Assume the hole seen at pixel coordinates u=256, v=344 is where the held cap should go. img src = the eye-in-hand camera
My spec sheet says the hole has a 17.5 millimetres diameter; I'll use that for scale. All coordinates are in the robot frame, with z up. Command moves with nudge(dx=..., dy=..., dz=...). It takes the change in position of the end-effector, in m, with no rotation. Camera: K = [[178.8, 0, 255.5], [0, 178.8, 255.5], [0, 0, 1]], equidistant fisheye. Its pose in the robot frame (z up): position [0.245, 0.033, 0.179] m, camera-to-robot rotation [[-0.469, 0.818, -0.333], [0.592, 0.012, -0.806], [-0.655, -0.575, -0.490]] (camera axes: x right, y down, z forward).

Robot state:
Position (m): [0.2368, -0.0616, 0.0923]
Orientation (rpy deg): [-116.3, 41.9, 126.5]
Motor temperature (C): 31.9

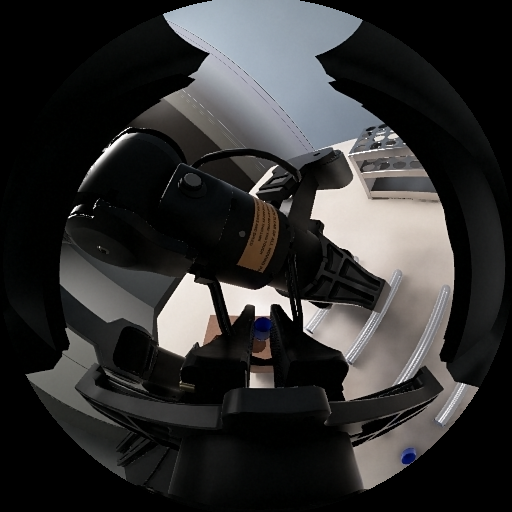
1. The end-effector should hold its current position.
nudge(dx=0.0000, dy=0.0000, dz=0.0000)

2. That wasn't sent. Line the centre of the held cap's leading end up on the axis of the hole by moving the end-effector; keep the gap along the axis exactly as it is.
nudge(dx=0.0018, dy=-0.0122, dz=0.0063)
